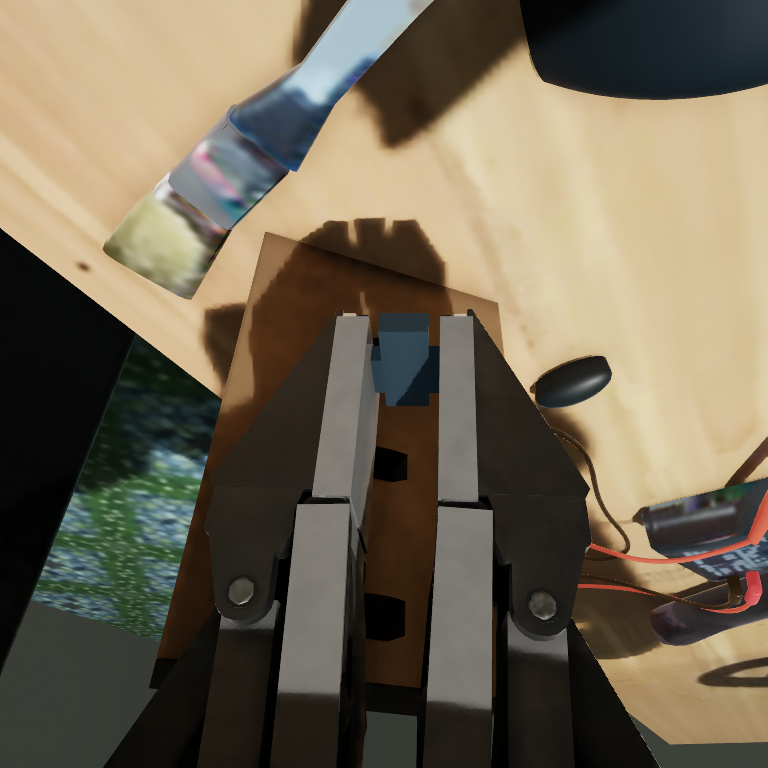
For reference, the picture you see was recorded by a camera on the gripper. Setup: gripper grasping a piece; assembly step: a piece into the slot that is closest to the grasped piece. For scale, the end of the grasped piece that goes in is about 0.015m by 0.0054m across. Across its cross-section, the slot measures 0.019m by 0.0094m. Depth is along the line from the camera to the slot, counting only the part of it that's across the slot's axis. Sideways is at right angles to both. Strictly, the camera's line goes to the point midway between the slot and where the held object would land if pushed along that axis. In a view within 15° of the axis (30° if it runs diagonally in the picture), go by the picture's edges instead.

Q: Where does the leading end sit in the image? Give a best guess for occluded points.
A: (408, 396)
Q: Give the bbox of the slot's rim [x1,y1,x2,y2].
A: [334, 439, 407, 482]
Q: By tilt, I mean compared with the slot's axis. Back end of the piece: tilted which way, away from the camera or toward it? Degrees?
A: Toward the camera, 13°
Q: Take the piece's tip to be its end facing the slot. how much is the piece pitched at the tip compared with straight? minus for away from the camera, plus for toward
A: -13°
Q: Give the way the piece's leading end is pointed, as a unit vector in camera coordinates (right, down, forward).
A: [0.07, 0.59, 0.80]
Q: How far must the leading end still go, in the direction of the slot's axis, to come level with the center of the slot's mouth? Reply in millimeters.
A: 28.3 mm
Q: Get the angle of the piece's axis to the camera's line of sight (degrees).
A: 35
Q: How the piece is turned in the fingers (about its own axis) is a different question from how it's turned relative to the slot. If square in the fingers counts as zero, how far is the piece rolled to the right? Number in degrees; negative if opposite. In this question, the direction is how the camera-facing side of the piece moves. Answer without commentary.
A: 1
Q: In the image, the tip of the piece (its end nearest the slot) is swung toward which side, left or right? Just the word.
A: right
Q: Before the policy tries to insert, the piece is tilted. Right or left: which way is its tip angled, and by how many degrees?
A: Right, 21 degrees
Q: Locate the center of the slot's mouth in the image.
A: (372, 461)
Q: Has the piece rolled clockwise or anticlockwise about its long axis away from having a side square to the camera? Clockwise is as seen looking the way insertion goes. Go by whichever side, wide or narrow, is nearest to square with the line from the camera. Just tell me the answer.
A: Clockwise
